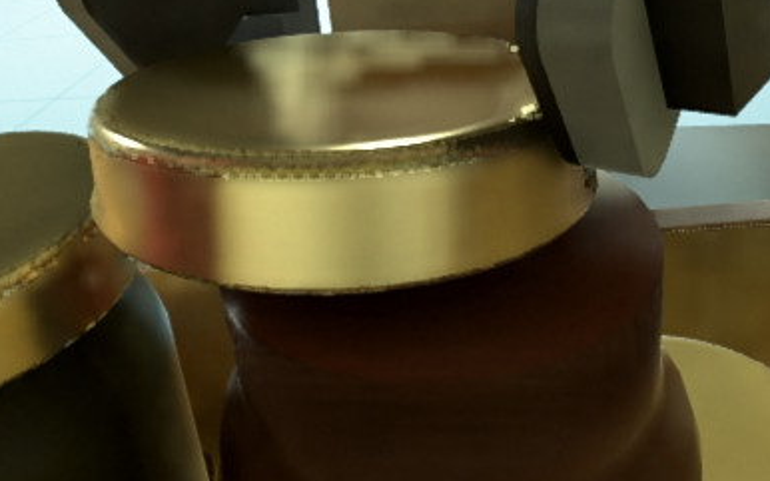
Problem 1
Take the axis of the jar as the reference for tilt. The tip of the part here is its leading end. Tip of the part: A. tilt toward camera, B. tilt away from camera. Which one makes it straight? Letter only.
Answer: B

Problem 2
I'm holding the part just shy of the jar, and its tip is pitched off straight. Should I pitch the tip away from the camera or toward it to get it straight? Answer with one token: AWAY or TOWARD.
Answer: AWAY

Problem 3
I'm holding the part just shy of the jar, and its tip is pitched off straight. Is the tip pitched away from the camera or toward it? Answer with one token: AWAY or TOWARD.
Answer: TOWARD

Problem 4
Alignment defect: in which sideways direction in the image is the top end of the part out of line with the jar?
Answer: Right

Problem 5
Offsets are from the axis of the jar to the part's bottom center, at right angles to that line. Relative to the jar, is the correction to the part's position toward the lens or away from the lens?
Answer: Toward the lens

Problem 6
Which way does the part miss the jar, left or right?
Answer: left

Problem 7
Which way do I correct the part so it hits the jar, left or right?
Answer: right

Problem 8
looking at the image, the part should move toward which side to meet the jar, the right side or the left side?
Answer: the right side
